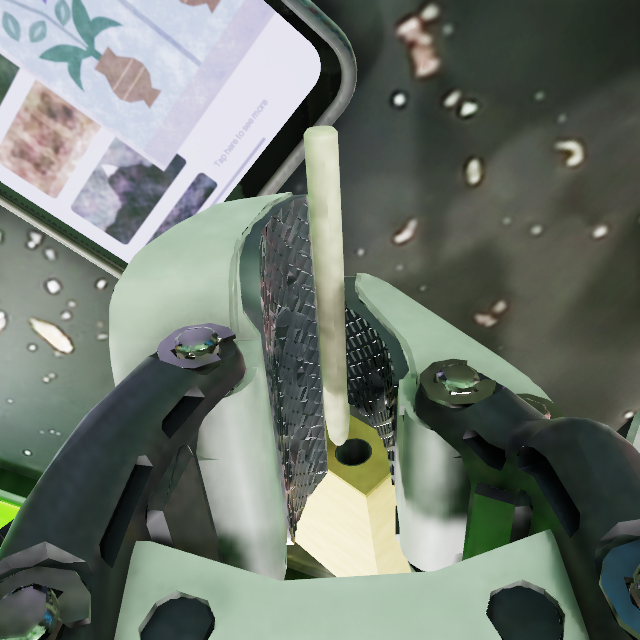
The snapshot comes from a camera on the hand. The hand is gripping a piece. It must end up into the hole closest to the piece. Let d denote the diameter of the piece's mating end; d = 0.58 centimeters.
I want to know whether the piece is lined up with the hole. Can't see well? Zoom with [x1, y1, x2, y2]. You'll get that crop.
[260, 340, 420, 500]
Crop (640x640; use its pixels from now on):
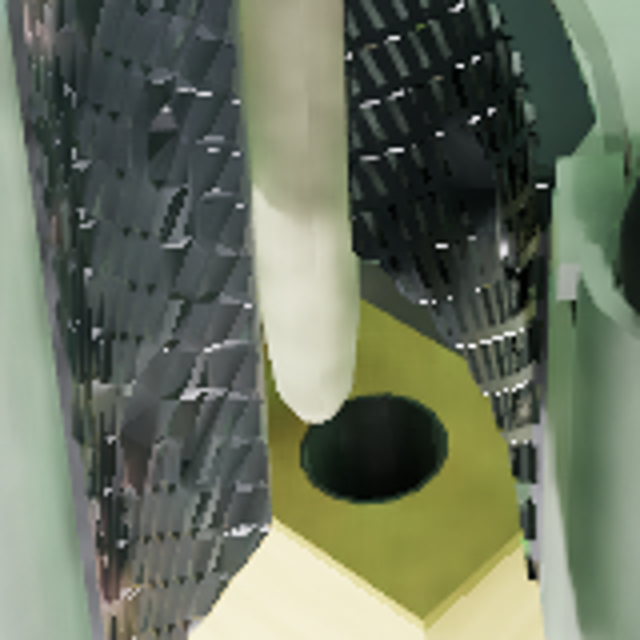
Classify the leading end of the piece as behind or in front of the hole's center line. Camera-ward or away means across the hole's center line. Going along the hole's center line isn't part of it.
Behind
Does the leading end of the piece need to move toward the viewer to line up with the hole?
Yes
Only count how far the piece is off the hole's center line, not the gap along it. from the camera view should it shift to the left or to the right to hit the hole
to the right
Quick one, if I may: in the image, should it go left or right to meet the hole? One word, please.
right
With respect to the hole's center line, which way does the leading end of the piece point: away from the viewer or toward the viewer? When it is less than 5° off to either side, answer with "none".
none
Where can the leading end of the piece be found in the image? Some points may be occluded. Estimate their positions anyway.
[316, 410]
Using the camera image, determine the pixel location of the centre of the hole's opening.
[373, 447]
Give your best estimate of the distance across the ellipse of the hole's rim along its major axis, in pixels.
139
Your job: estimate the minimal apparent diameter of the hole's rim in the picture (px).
101
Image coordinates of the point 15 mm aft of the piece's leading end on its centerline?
[303, 206]
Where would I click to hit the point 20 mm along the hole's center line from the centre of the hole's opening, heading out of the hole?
[331, 184]
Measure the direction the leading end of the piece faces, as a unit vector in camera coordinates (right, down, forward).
[0.06, 0.86, 0.51]
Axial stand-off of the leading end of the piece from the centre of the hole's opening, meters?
0.0019 m
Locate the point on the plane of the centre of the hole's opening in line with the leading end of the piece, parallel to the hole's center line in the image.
[320, 433]
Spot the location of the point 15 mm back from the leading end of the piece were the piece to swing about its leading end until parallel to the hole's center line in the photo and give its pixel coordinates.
[282, 216]
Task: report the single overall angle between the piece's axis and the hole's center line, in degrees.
5
